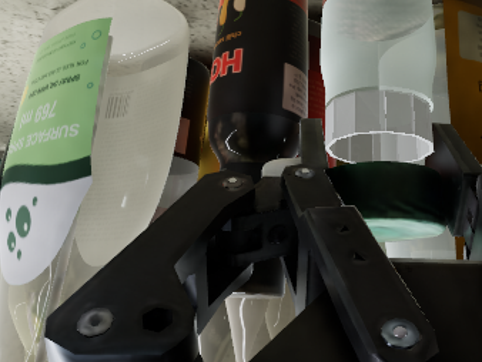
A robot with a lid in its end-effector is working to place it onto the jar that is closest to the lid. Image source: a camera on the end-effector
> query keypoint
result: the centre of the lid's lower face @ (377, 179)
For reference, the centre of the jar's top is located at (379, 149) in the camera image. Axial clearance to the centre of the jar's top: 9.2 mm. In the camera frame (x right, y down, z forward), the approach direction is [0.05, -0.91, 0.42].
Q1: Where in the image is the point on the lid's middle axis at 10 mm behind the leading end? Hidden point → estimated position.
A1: (379, 209)

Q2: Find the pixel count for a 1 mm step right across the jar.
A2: 3.0

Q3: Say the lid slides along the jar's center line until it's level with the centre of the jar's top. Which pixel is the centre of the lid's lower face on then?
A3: (376, 152)

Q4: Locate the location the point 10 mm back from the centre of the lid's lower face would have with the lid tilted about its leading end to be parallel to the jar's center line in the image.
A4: (378, 209)

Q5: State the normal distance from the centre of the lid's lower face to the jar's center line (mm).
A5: 3.3
